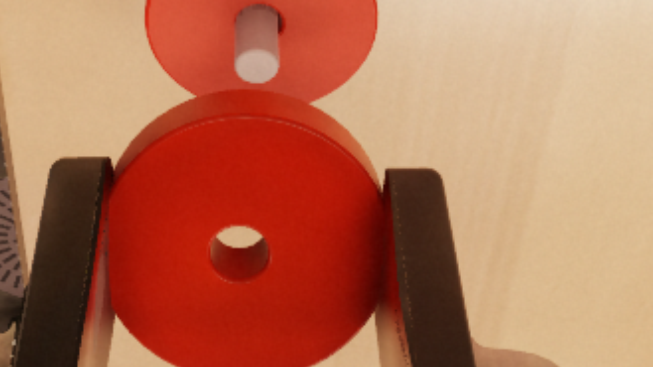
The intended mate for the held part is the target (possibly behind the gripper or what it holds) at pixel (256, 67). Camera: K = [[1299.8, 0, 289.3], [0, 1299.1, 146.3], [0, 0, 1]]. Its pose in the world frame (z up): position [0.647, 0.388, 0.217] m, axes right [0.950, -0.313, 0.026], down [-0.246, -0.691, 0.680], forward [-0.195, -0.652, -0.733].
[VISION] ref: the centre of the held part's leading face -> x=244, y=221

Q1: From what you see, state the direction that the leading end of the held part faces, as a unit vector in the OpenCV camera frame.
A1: [-0.03, -0.35, 0.94]
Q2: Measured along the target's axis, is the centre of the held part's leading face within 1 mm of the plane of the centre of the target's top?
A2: no
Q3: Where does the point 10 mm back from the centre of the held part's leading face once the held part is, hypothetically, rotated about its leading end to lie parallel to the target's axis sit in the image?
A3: x=244, y=278
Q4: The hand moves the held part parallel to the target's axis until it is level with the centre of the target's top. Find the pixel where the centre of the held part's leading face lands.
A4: x=244, y=56
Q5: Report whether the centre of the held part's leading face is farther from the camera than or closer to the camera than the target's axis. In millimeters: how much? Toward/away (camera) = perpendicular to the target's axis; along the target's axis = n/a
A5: 2 mm closer
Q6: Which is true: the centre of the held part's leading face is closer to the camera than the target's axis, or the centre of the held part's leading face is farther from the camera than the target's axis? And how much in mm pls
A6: 2 mm closer
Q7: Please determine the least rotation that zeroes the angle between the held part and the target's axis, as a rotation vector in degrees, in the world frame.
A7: [21, -8, 0]
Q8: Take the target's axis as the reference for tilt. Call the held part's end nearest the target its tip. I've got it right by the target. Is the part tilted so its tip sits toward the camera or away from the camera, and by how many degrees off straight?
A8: Tip away from the camera, 22°
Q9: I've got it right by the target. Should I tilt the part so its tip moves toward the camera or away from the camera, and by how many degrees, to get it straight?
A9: Tip toward the camera, 22°
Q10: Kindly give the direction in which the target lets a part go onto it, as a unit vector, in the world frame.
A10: [0.00, 0.00, -1.00]
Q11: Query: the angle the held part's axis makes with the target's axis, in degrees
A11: 22
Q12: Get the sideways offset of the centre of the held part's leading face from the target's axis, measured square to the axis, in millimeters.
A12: 3
